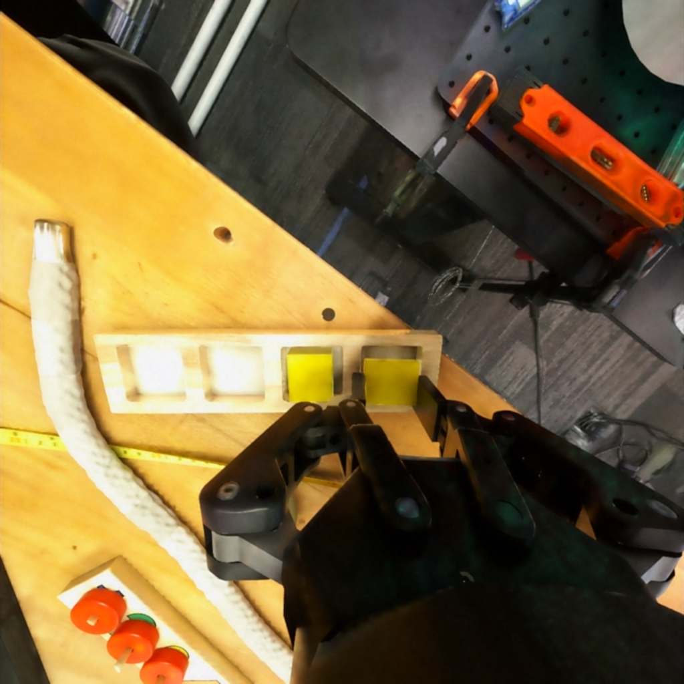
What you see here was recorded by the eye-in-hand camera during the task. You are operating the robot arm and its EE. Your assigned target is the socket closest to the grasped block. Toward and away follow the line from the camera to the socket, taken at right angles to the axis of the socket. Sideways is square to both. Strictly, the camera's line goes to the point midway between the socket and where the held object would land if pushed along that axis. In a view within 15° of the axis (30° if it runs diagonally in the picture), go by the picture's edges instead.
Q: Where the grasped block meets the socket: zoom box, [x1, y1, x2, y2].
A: [320, 280, 470, 430]
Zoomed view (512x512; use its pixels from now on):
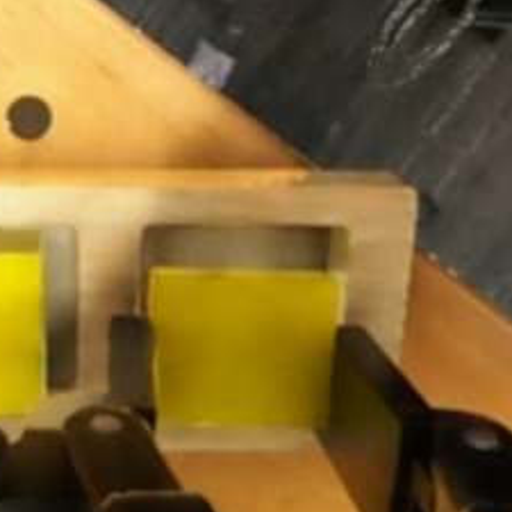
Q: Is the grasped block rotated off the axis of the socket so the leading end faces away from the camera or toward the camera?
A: away
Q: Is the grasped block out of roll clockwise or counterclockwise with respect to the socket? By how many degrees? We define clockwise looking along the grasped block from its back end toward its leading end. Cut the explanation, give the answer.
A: 1 degree clockwise
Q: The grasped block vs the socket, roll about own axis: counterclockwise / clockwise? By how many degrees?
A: 1 degree clockwise
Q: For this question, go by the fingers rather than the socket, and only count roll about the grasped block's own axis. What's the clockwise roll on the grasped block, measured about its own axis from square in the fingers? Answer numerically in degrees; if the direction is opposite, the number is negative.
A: -1
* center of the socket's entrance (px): x=240, y=321
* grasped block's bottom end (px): x=232, y=339
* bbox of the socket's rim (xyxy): [133, 223, 352, 414]
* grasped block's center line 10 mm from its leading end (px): x=242, y=351
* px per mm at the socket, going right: 5.3
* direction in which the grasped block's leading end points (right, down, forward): [0.00, -0.08, 1.00]
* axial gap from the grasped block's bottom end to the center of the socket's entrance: 5.9 mm
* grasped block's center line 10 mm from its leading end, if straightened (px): x=243, y=361
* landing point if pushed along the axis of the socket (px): x=226, y=327
